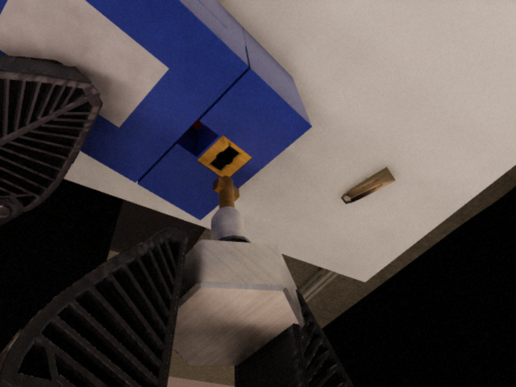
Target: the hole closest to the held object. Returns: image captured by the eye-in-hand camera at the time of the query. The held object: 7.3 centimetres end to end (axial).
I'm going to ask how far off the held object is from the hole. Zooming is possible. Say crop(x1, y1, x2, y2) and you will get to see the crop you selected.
crop(150, 100, 290, 240)
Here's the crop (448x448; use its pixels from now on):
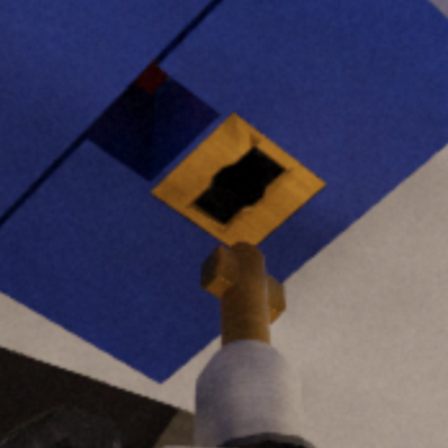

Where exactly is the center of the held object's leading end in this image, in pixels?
[241, 249]

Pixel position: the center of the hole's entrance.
[238, 188]

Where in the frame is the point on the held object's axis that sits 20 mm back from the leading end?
[245, 341]

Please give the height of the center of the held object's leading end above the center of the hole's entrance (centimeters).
1.32

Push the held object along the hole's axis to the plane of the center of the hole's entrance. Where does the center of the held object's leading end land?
[239, 191]

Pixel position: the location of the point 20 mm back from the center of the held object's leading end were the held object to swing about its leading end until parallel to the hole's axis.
[245, 353]

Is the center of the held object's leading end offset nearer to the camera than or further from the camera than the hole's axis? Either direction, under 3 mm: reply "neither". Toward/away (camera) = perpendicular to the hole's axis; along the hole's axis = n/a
neither

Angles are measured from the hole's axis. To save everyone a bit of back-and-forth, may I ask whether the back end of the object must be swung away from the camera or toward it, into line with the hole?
Away

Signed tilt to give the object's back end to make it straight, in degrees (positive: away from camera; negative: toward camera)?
+5°
